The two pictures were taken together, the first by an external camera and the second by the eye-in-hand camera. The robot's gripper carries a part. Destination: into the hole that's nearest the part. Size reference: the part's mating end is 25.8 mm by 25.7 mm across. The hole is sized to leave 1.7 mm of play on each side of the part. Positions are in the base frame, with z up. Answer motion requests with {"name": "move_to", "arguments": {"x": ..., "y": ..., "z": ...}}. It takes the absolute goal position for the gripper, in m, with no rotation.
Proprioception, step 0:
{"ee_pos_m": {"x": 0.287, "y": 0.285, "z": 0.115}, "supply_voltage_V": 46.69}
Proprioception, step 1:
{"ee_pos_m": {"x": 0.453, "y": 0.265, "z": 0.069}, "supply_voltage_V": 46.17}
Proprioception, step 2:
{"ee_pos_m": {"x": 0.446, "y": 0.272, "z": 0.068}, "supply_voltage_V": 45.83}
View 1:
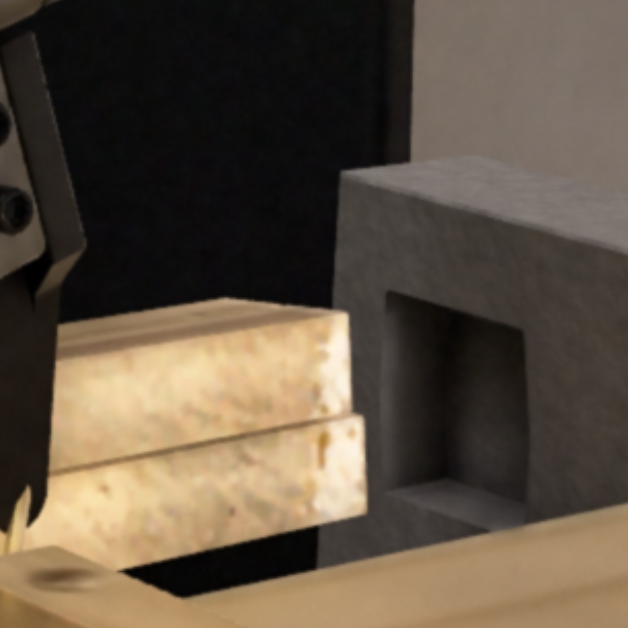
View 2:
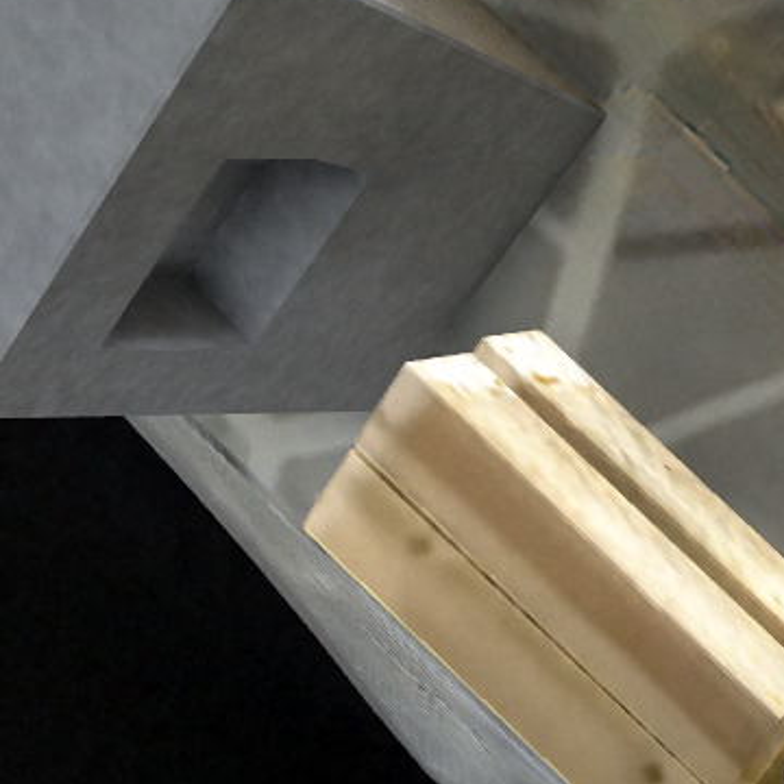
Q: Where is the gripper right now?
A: {"x": 0.446, "y": 0.272, "z": 0.068}

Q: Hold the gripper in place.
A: {"name": "move_to", "arguments": {"x": 0.446, "y": 0.272, "z": 0.068}}

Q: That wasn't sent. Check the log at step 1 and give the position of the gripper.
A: {"x": 0.453, "y": 0.265, "z": 0.069}
